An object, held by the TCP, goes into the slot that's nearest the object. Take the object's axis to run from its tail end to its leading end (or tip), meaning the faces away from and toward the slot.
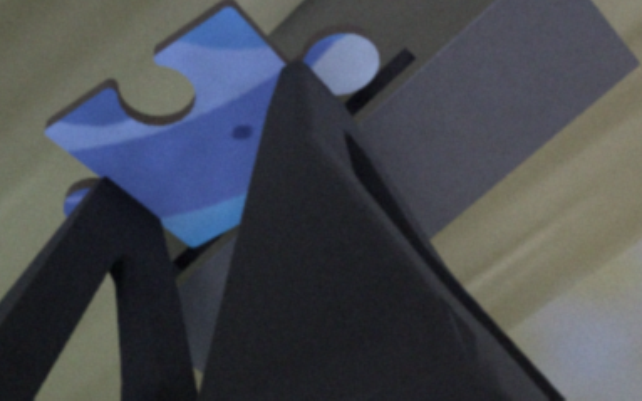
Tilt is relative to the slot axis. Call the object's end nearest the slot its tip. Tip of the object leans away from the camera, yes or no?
Yes

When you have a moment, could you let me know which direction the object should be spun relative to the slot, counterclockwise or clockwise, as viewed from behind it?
Counterclockwise

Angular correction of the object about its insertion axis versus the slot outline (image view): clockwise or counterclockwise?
counterclockwise

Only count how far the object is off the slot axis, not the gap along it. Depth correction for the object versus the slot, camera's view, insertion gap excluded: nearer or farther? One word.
farther

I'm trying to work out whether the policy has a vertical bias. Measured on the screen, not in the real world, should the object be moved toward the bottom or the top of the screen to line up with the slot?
Top

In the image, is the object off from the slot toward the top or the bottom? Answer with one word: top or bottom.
bottom

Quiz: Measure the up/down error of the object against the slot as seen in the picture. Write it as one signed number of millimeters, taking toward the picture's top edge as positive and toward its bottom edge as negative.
-6.0 mm
